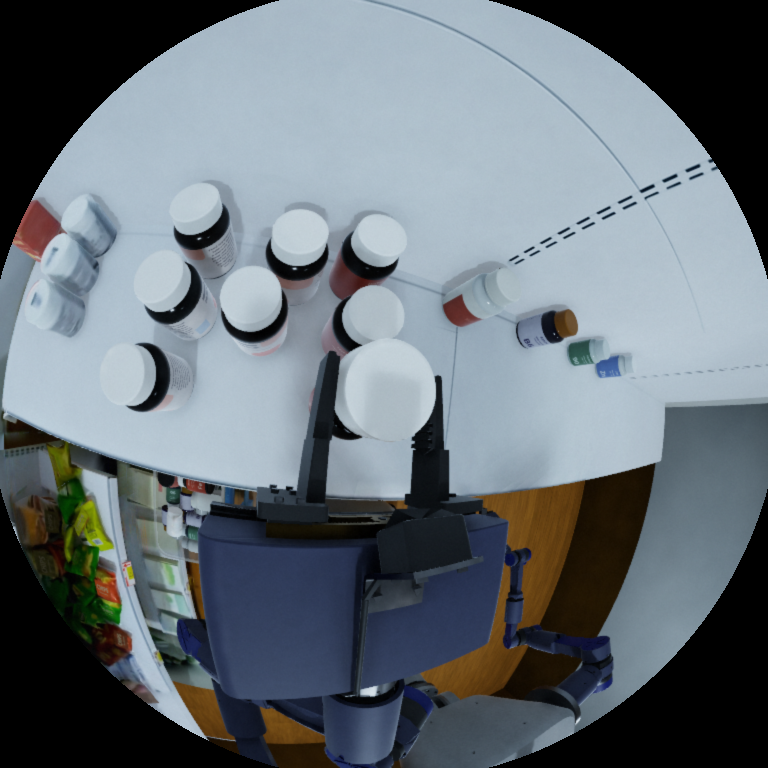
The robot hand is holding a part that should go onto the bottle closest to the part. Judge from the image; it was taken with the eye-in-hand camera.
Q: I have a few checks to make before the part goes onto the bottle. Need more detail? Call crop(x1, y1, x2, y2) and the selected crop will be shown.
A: crop(260, 290, 440, 470)
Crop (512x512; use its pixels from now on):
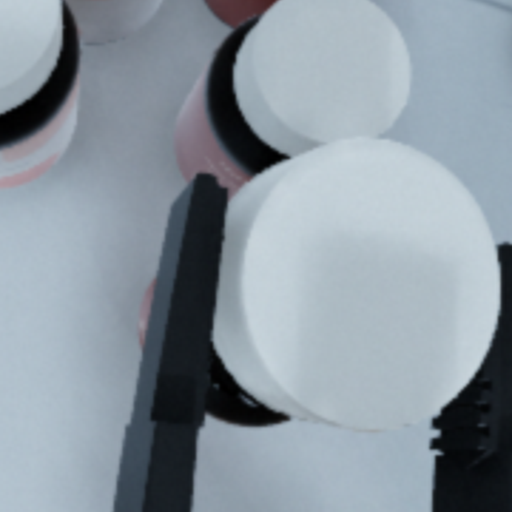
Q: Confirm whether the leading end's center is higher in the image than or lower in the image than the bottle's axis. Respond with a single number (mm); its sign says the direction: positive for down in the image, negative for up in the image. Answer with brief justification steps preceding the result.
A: Leading end at (332, 287), bottle at (285, 330)
Gap along the axis ≈ 63.7 mm
Pushed straight on, it lands at (250, 297)
Its miss has a component of 33.4 px up in the image
Scale that way ≈ 3.89 px/mm
Offset = 33.4 / 3.89 = 8.6 mm
So: -8.6
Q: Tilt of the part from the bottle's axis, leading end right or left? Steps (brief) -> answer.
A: Leading end at (332, 287)
10 mm back along its center line: (357, 285)
If it were straight, that would be at (352, 285)
The difference has a component of 5.0 px right
At about 5.64 px/mm, that's 5.0 / 5.64 = 0.9 mm
Its back end leans asin(0.9 / 10) = 5° that way, so its leading end points left
So: Left
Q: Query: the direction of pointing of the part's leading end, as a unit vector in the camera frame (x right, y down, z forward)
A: [-0.44, 0.06, 0.90]
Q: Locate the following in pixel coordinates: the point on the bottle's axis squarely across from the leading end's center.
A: (381, 335)
